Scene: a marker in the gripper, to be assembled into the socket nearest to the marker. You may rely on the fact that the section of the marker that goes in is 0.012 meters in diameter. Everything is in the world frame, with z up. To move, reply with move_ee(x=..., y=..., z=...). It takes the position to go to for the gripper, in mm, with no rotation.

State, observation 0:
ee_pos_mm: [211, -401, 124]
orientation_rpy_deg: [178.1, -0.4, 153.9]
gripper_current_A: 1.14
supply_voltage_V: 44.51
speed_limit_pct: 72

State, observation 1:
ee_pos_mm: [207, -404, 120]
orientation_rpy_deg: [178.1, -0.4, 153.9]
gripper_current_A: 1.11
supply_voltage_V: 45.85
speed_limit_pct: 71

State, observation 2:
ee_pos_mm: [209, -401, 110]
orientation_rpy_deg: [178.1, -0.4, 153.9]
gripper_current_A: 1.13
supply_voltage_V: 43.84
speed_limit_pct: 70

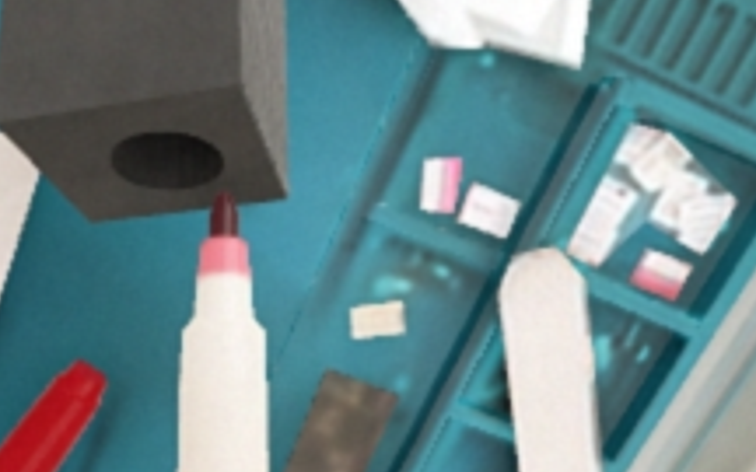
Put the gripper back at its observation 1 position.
move_ee(x=207, y=-404, z=120)
